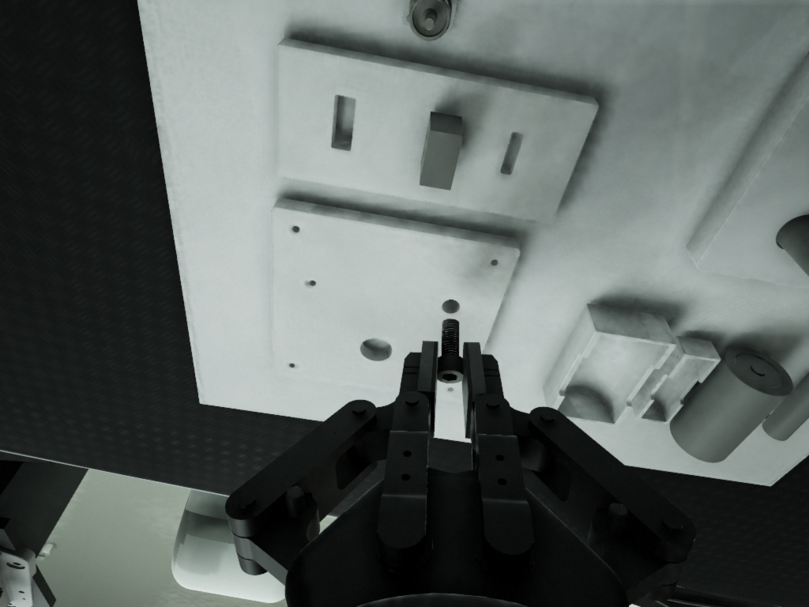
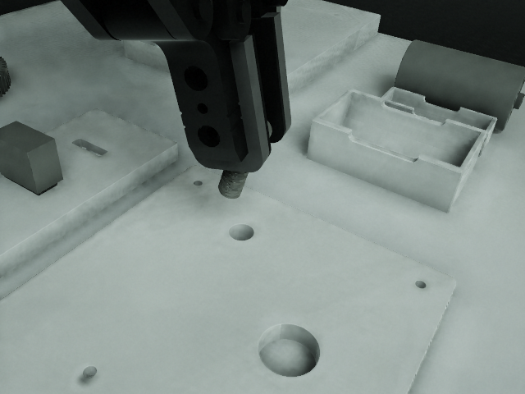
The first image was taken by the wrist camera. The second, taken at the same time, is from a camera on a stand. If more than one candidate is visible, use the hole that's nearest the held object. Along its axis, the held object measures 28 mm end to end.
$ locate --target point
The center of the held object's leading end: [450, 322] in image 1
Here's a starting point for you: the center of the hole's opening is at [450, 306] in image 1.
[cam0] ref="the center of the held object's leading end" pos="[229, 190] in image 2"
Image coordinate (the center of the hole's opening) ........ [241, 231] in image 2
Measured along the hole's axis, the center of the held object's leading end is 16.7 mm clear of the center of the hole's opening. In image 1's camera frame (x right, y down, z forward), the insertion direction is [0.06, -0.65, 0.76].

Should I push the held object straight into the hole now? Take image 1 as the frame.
No. Tilt the held object's back end 14° to the near side, pivoting on its leading end. Shift the held object 5 mm to the far side. Then guide it straight in.
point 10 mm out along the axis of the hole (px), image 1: [451, 320]
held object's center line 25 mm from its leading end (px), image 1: [450, 371]
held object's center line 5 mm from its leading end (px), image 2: [233, 179]
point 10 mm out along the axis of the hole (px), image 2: [242, 209]
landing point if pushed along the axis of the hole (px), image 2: [228, 228]
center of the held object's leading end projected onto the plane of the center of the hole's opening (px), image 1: [450, 299]

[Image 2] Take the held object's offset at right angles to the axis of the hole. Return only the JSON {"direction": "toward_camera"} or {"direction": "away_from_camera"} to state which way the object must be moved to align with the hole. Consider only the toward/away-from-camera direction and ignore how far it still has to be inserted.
{"direction": "toward_camera"}
